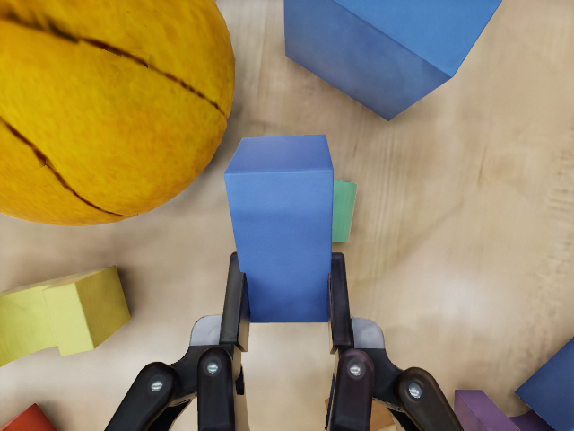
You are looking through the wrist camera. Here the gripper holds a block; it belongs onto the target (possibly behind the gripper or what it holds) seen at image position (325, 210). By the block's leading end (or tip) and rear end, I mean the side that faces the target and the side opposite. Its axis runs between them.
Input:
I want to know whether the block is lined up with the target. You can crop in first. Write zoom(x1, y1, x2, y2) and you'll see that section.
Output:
zoom(130, 90, 380, 340)
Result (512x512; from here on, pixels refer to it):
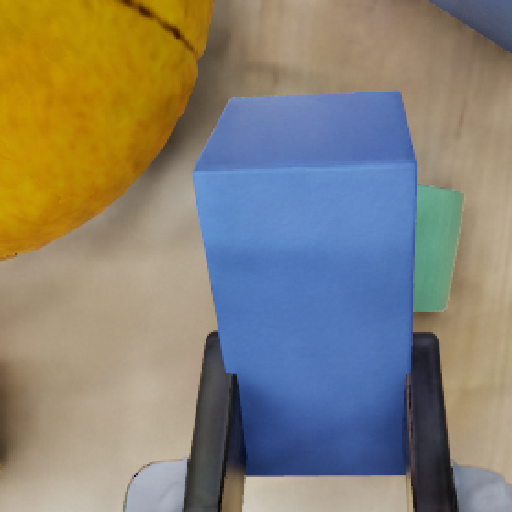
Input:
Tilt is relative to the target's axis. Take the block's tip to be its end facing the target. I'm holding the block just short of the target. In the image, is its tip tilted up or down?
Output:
Up
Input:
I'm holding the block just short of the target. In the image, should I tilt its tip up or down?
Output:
Down
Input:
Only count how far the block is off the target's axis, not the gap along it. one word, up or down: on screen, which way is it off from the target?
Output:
up
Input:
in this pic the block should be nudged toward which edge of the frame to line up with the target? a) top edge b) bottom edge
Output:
b
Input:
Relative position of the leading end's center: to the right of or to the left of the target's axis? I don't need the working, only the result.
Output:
left
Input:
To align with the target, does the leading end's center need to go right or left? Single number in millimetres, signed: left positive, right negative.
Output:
-21.0
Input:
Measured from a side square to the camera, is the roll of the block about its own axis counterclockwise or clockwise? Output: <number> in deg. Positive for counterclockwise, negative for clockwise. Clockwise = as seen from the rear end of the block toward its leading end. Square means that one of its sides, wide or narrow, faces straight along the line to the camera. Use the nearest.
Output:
6.0
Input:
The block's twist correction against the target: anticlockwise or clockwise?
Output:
The twist correction is clockwise.
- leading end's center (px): [323, 244]
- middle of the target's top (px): [400, 246]
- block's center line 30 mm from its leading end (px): [318, 321]
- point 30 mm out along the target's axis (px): [415, 255]
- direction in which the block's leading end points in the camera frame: [0.04, -0.53, 0.85]
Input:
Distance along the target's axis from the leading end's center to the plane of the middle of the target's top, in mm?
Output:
Unclear when looking along the axis: about 12 to 31 mm. A look from the side would help.
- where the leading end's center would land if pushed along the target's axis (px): [324, 239]
